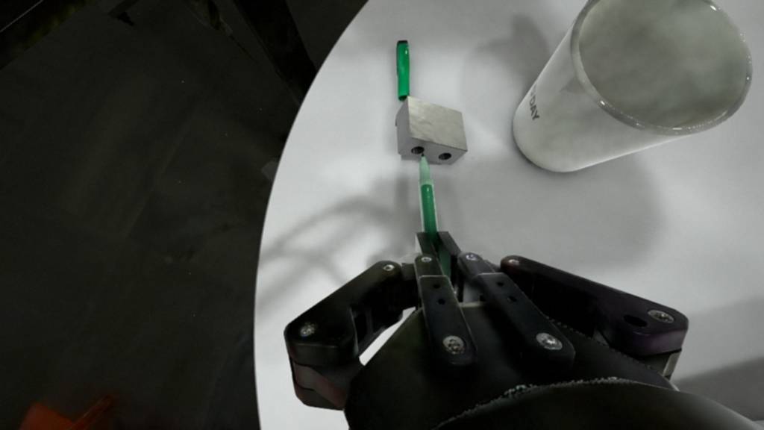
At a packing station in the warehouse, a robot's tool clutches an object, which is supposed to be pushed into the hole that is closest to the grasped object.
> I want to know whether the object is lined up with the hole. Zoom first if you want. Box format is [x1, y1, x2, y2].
[370, 140, 470, 240]
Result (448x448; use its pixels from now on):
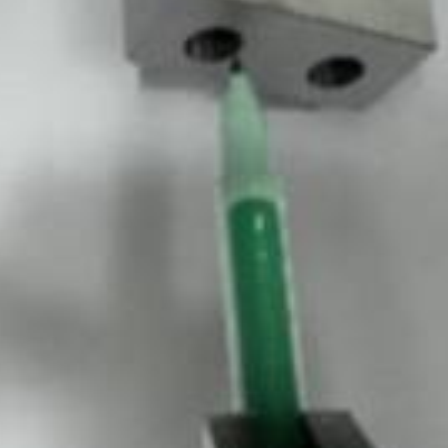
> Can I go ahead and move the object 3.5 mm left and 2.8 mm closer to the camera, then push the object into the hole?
Yes. It's already straight, so go ahead.
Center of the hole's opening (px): [213, 45]
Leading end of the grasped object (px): [235, 53]
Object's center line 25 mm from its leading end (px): [248, 184]
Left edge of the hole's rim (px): [183, 49]
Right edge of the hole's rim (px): [243, 41]
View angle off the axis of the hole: 56°
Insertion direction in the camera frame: [-0.02, -0.93, 0.36]
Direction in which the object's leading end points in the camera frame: [-0.03, -0.93, 0.36]
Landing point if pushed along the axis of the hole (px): [235, 52]
